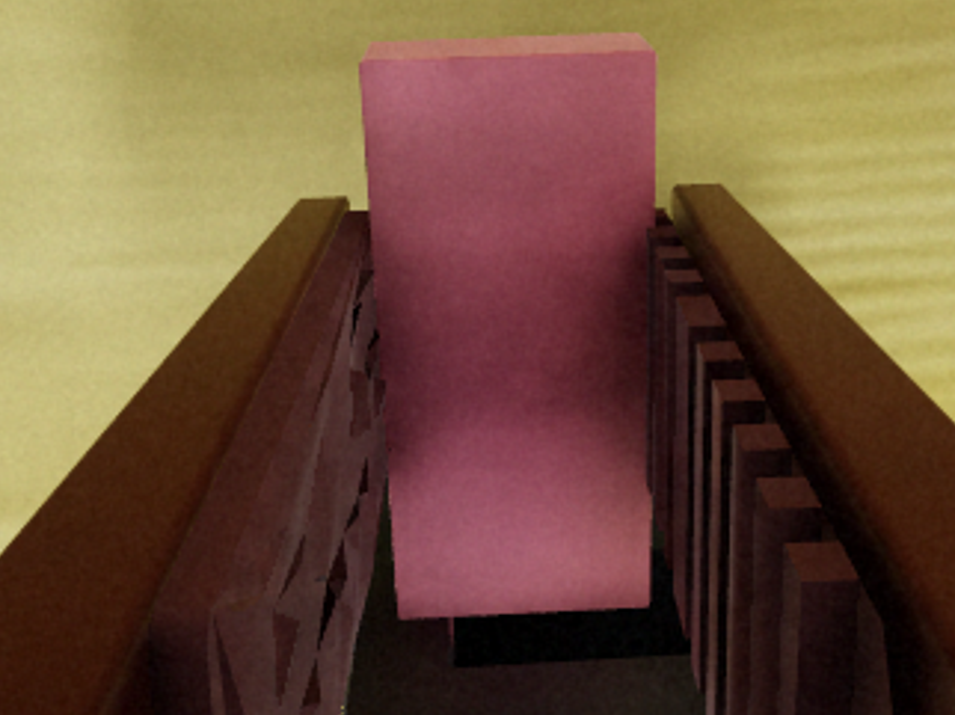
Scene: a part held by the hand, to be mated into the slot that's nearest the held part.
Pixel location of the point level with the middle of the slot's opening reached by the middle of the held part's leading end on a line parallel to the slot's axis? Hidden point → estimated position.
(522, 588)
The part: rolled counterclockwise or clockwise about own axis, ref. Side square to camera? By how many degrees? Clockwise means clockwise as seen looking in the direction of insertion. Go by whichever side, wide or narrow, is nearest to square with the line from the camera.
2° counterclockwise
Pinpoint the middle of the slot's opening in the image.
(600, 602)
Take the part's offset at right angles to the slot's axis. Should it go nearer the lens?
Yes
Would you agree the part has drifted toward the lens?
No
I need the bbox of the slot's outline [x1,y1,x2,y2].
[448, 546, 773, 668]
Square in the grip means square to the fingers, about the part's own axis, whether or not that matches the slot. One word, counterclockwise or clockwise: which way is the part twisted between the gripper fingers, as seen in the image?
counterclockwise
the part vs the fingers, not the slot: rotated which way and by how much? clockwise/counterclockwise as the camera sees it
counterclockwise, 2°
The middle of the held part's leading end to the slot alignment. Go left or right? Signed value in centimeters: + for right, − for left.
0.6
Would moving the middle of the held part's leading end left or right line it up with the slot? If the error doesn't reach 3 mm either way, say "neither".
Right
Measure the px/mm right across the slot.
12.3
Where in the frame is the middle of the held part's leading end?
(522, 581)
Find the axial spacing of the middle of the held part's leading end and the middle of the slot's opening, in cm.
0.1
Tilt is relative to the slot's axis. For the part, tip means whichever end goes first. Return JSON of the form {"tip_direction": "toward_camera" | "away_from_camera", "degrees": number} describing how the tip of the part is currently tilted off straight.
{"tip_direction": "away_from_camera", "degrees": 2}
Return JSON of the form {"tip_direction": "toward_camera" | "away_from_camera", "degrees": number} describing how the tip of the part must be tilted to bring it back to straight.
{"tip_direction": "toward_camera", "degrees": 2}
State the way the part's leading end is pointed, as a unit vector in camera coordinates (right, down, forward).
[0.03, 0.96, 0.27]
